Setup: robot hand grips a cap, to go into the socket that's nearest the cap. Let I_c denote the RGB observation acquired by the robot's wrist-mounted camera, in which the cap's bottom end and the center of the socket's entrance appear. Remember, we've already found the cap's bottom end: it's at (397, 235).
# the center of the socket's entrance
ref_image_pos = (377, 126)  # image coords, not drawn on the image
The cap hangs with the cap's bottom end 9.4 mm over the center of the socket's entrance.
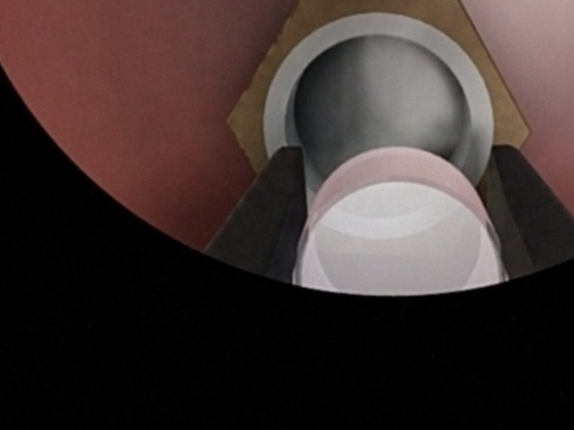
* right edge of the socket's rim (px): (471, 128)
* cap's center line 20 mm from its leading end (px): (399, 272)
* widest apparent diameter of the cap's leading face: 182 px
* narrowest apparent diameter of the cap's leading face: 177 px
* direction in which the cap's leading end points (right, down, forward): [0.09, -0.03, 1.00]
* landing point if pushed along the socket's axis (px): (397, 218)
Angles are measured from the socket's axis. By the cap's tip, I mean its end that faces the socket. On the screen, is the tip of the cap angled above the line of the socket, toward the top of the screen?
No
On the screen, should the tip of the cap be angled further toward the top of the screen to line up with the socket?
Yes
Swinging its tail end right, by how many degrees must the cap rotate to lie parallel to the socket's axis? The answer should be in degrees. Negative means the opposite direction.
-1
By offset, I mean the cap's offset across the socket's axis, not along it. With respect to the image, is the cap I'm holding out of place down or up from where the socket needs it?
down
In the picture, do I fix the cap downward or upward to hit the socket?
Fix it upward in the picture.
